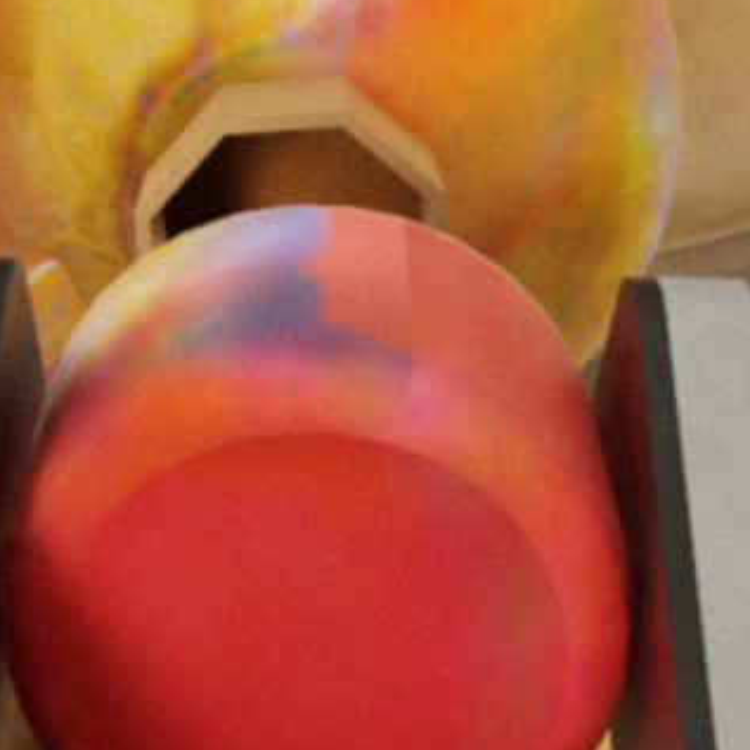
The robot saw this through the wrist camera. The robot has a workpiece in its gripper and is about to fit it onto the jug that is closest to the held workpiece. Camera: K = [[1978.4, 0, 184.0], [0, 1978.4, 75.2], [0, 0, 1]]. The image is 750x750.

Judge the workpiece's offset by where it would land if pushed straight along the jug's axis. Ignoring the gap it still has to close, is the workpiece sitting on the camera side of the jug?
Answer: Yes
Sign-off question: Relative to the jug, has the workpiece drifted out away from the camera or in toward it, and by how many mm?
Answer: In toward the camera, 2.4 mm
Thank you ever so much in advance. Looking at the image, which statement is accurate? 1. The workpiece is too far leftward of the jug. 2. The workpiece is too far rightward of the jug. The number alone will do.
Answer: 2
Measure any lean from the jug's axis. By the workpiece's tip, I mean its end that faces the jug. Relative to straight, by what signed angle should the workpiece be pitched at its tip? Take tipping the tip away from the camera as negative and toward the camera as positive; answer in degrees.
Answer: -9°
